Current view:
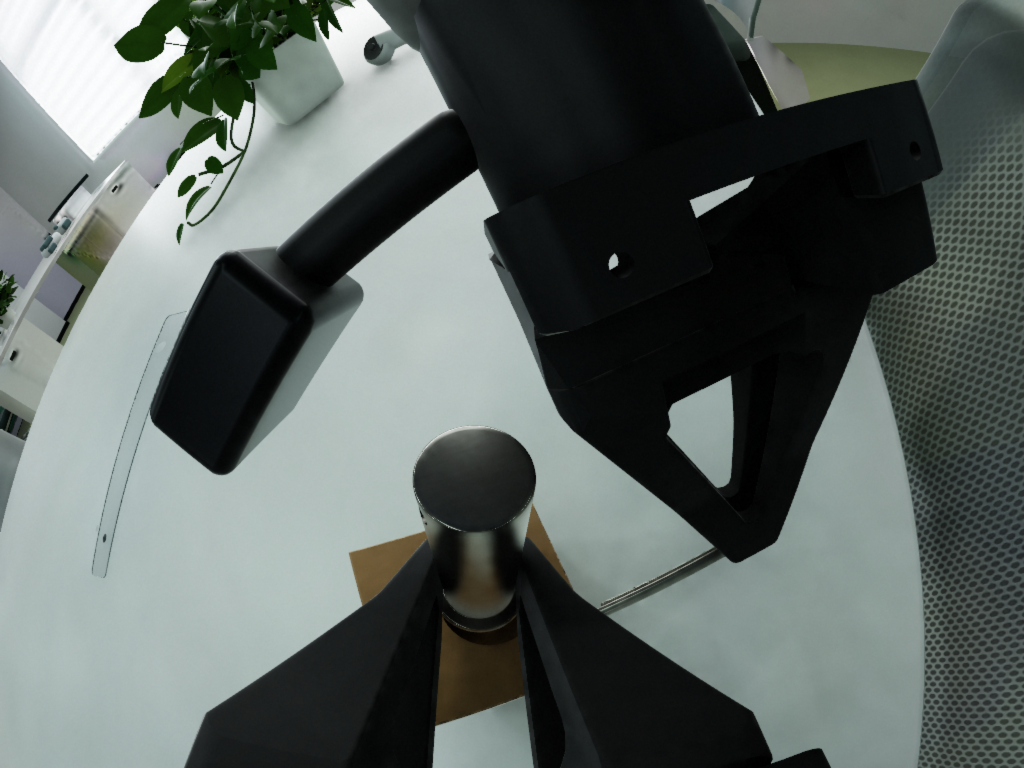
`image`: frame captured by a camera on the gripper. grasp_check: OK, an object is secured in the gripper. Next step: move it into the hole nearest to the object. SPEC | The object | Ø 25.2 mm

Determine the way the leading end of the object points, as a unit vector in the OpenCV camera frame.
[-0.05, 0.64, 0.76]

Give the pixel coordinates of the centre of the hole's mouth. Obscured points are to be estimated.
(488, 597)

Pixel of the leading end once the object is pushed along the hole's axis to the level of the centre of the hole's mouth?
(479, 595)

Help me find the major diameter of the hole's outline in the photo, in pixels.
100

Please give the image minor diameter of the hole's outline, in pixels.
93

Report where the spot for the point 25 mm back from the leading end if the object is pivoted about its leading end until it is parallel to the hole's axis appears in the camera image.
(478, 558)

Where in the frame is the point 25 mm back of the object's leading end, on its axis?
(477, 558)

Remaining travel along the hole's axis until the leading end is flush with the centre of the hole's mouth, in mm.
Can't tell exactly when looking along the axis: probably 3 to 17 mm. A look from the side would help.
